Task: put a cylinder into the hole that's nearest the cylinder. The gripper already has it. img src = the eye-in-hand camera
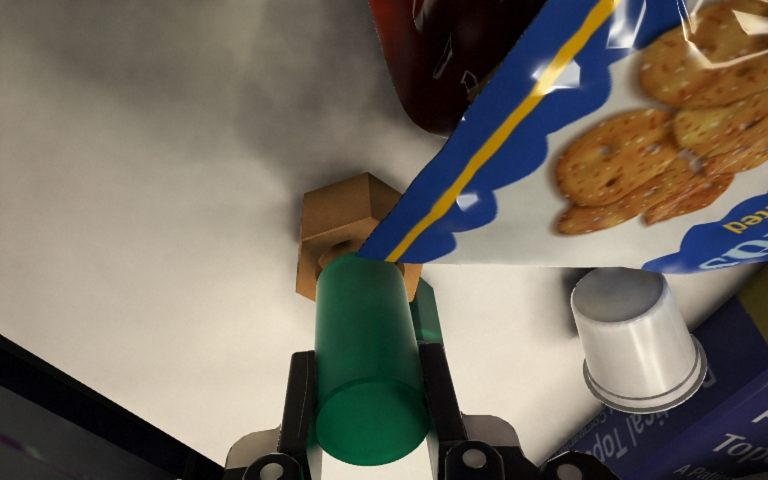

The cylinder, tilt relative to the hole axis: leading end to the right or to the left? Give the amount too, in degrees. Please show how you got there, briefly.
Leading end at (360,288)
50 mm back along its center line: (367,391)
If it were straight, that would be at (366,419)
The difference has a component of 1.9 px to the right
At about 3.77 px/mm, that's 1.9 / 3.77 = 0.5 mm
Its rear end leans asin(0.5 / 50) = 1° that way, so its leading end points to the left
Answer: Left, 1°
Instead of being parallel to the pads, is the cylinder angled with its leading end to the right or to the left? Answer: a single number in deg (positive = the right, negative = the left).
-1
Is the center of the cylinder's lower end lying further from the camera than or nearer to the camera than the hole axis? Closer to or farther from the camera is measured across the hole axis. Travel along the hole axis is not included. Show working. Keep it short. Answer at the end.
Leading end at (360,288), hole at (360,273)
Gap along the axis ≈ 11.3 mm
Pushed straight in, it lands at (359,265)
Its miss has a component of 7.6 px nearer to the camera
Scale that way ≈ 2.07 px/mm
Offset = 7.6 / 2.07 = 3.7 mm
Answer: Nearer
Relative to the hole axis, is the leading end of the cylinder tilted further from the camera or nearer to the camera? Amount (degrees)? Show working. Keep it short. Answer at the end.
If it were straight, the cylinder would be seen about 45° from end-on
It's seen about 32° from end-on
Its rear end leans 45 - 32 = 13° nearer to the camera, so its leading end points further from the camera
Answer: Further, 13°
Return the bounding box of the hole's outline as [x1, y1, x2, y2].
[315, 238, 404, 304]
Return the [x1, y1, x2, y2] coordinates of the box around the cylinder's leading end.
[316, 249, 404, 324]
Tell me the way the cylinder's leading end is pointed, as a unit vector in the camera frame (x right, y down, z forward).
[-0.07, -0.46, 0.88]
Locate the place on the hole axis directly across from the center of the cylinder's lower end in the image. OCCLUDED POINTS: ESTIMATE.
(361,296)
